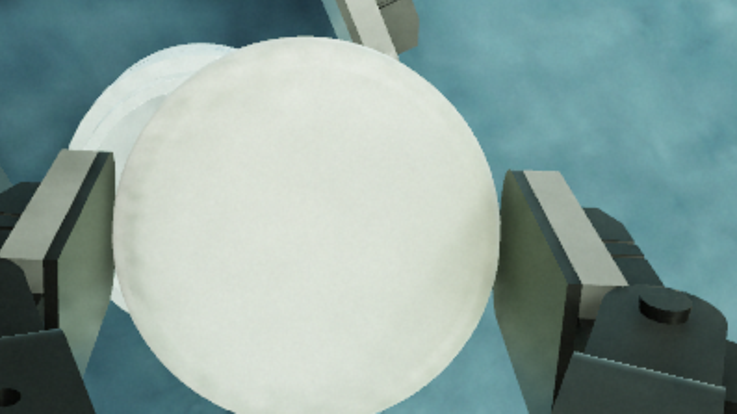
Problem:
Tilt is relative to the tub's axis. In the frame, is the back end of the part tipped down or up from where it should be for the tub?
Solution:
up
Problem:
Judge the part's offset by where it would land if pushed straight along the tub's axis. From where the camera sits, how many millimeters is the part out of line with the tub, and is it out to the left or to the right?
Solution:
14.9 mm, to the right
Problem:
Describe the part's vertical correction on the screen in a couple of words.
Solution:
Move it down
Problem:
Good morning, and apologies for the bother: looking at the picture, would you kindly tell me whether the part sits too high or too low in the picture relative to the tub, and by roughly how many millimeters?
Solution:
Too high, by 2.0 mm
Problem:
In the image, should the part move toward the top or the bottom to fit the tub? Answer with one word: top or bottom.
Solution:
bottom
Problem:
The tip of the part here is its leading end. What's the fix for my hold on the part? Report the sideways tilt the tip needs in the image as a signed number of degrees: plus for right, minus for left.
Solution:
-4°
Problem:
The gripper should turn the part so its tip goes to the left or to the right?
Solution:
So the tip goes to the left.
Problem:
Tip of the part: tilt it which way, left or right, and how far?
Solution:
4° to the left
